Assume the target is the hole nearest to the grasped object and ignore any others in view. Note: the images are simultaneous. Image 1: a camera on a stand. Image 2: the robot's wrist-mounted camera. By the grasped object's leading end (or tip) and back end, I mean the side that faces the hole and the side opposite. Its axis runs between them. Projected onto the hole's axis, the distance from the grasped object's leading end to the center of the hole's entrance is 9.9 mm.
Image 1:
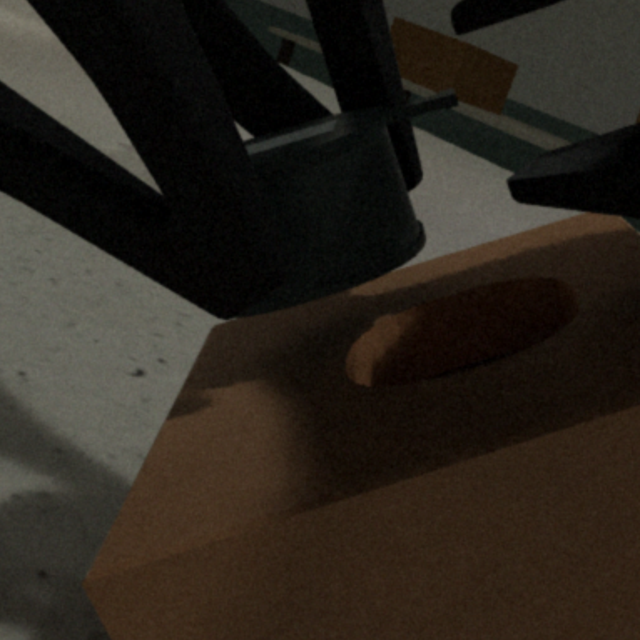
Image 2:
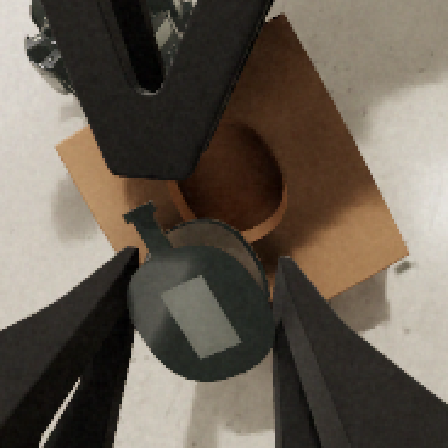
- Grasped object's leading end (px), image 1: (322, 269)
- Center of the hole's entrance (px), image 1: (461, 327)
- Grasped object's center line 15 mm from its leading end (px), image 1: (287, 177)
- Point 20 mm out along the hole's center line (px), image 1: (419, 194)
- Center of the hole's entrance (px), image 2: (226, 185)
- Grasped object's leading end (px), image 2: (207, 281)
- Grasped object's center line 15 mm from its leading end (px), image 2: (203, 307)
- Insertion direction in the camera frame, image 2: [0.04, -0.06, 1.00]
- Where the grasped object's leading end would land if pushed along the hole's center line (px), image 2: (210, 267)
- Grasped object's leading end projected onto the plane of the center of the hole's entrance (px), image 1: (343, 326)

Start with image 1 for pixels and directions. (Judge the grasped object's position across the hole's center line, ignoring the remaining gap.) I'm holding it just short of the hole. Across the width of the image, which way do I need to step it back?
To the right.

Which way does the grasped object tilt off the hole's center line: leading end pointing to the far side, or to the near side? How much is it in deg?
1° to the far side

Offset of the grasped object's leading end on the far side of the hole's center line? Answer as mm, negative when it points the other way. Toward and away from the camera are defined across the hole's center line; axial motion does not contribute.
16.6

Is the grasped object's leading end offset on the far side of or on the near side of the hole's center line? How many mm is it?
16.6 mm to the far side
